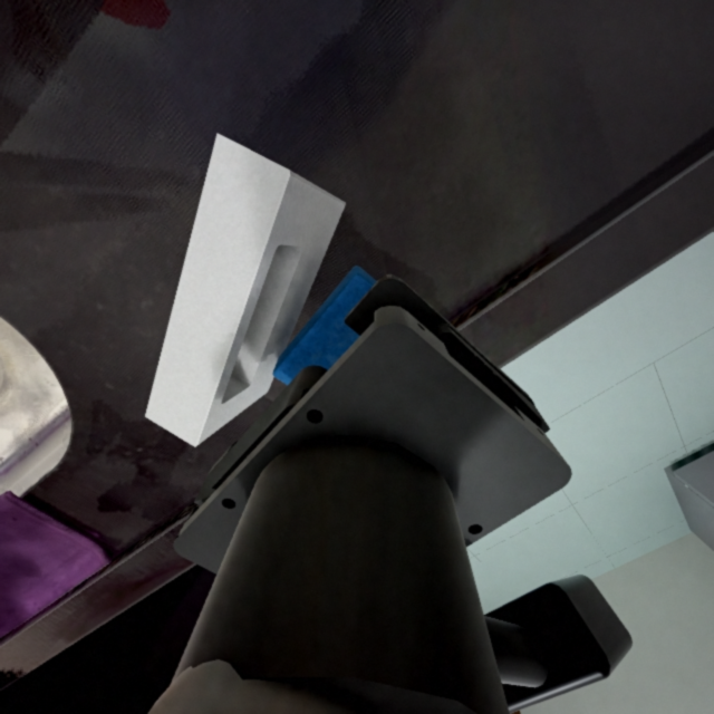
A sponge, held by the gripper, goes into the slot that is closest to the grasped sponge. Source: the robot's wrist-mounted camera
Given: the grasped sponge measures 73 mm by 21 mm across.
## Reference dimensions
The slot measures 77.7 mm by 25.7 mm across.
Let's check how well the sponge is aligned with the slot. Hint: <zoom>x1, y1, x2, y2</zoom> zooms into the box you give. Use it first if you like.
<zoom>130, 130, 450, 450</zoom>
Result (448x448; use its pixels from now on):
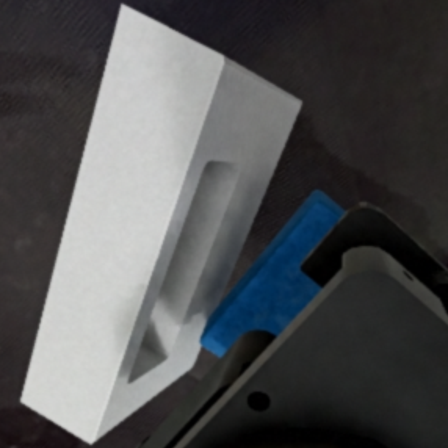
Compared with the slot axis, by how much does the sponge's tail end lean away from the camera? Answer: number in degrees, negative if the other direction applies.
24
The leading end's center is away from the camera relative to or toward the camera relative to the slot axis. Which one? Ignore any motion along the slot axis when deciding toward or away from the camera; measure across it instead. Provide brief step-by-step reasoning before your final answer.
Leading end at x=255, y=266, slot at x=184, y=276
Gap along the axis ≈ 11.8 mm
Pushed straight in, it lands at x=228, y=251
Its miss has a component of 26.5 px away from the camera
Scale that way ≈ 0.99 px/mm
Offset = 26.5 / 0.99 = 26.8 mm
=> away
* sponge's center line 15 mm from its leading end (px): x=286, y=289
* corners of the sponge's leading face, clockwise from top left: x=316, y=186, x=317, y=199, x=196, y=343, x=206, y=318
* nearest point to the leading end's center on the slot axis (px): x=215, y=294
